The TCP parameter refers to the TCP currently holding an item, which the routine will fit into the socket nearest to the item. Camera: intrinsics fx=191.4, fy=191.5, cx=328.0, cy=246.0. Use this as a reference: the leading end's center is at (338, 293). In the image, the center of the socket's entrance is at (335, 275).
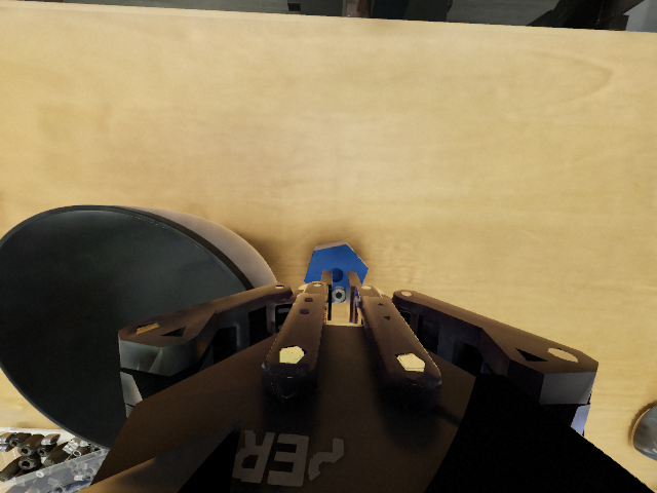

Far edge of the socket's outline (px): (336, 282)
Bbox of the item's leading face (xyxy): [331, 285, 345, 300]
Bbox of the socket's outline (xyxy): [328, 268, 343, 282]
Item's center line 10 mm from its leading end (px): (339, 295)
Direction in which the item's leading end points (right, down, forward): [0.03, 0.07, 1.00]
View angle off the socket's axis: 19°
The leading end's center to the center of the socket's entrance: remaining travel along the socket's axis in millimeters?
Hard to tell from this far: roughly 9 to 28 mm. A closer look would help.
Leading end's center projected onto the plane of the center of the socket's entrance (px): (337, 282)
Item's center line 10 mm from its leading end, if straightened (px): (339, 298)
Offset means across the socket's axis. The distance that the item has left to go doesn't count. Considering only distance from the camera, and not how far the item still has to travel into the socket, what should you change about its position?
Move it closer to the camera
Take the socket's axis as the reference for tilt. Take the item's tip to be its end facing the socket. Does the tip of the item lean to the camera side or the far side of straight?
It leans to the far side, by 14°.
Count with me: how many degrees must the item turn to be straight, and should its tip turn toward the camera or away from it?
14 degrees, toward the camera.
